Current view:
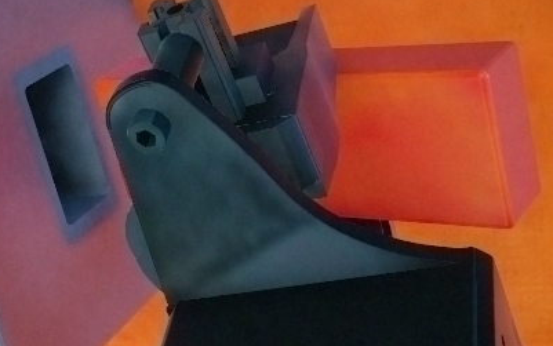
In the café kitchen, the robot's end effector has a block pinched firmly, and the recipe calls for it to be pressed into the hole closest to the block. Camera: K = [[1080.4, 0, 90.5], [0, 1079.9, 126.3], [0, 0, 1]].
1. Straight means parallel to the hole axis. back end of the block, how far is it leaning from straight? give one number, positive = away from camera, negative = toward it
-8°
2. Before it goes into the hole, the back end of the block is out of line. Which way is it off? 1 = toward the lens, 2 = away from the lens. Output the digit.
1
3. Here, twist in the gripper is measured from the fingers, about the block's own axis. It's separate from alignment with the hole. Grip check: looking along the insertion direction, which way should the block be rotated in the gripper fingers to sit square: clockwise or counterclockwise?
Counterclockwise
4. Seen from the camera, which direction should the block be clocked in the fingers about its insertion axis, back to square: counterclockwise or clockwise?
counterclockwise
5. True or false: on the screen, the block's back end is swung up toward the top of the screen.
False
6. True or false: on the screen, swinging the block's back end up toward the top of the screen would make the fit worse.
False
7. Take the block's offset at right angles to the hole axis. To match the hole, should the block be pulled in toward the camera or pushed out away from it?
Pulled in
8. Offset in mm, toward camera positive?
-2.0 mm
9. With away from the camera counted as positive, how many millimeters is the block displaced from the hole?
2.0 mm
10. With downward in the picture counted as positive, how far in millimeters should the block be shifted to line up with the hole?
+1.6 mm
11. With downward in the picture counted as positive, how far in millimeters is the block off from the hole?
-1.6 mm
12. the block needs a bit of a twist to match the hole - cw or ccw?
cw
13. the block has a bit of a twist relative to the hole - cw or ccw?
ccw
